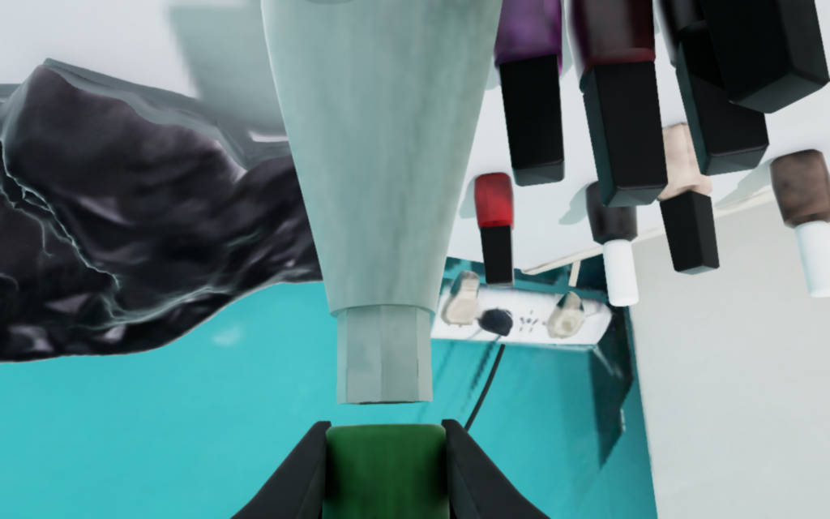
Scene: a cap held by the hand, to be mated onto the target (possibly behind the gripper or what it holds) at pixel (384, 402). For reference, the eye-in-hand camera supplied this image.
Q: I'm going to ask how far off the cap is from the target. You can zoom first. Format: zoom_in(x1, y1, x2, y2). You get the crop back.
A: zoom_in(270, 329, 460, 519)
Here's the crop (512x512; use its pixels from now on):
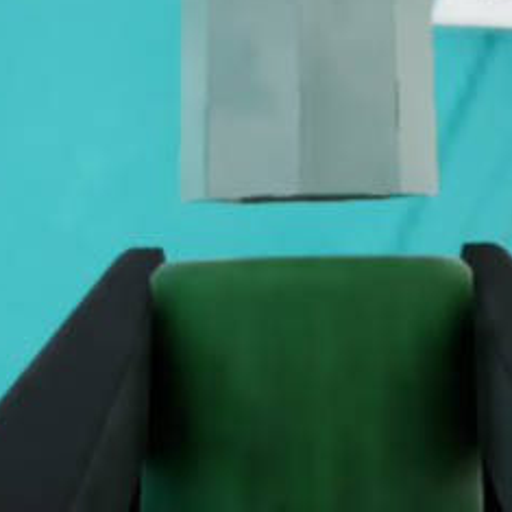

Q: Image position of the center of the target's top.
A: (308, 198)

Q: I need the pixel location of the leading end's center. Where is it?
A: (311, 258)

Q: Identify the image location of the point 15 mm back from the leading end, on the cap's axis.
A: (312, 491)

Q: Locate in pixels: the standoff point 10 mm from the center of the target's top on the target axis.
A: (310, 350)

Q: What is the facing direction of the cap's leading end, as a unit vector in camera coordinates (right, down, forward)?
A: [-0.02, -0.95, 0.31]

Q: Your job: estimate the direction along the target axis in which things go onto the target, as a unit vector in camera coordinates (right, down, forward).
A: [-0.03, -0.96, 0.28]

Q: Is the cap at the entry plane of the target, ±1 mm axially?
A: No

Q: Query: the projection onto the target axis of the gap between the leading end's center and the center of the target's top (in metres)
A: 0.0040 m

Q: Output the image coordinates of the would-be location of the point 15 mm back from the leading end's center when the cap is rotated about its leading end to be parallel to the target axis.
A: (314, 490)

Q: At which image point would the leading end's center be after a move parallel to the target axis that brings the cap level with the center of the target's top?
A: (310, 199)

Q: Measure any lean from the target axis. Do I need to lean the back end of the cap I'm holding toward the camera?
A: No.

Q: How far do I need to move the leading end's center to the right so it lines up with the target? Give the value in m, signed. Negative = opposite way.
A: -0.0002

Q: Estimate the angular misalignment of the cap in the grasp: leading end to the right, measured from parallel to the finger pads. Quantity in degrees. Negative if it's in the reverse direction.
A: 0

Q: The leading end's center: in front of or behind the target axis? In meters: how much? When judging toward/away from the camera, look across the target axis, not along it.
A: Can't tell exactly from this view: probably between 0.0110 m in front and 0.0070 m behind. I'd look again from closer, or from another side.

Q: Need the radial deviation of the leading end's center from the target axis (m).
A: 0.0019 m
